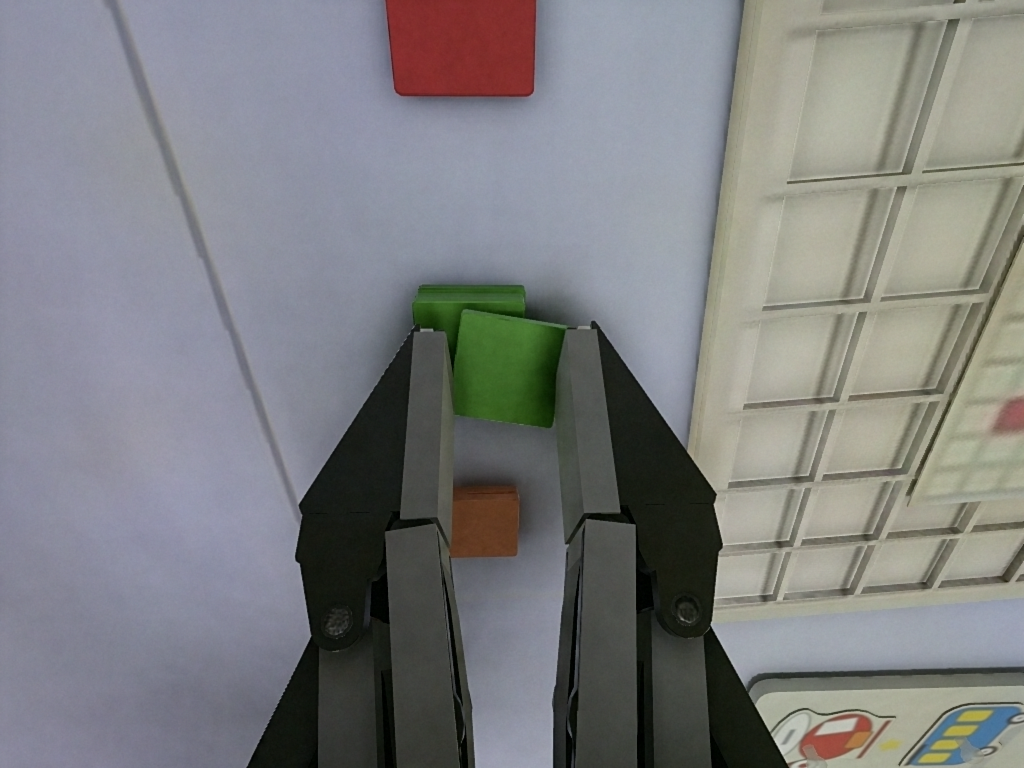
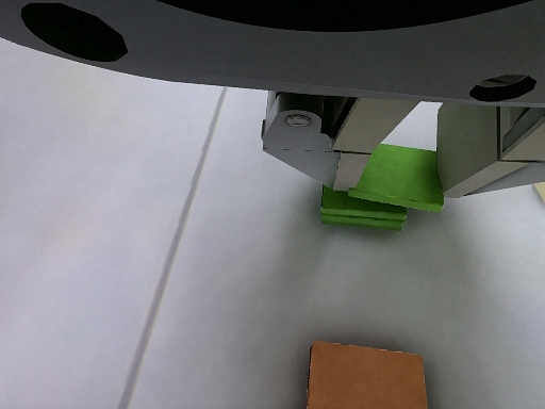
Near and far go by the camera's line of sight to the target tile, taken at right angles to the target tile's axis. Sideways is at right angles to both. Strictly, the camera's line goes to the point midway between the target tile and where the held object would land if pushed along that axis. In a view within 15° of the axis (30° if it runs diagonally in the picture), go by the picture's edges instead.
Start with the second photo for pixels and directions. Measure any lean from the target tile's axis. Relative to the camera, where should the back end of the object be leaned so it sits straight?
Toward the camera
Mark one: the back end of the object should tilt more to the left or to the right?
right
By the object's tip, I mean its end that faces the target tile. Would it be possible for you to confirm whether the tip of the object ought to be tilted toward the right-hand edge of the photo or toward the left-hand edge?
It ought to be tilted toward the left-hand edge.
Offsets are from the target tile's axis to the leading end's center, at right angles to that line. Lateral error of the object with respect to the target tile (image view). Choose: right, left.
Right
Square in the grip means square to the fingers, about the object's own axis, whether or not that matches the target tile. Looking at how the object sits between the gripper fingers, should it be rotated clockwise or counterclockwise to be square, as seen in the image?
Counterclockwise
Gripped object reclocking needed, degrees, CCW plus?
+10.2°
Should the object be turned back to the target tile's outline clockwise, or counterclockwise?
counterclockwise
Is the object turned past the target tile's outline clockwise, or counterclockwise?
clockwise
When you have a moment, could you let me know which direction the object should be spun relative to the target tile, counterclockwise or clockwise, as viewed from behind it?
Counterclockwise
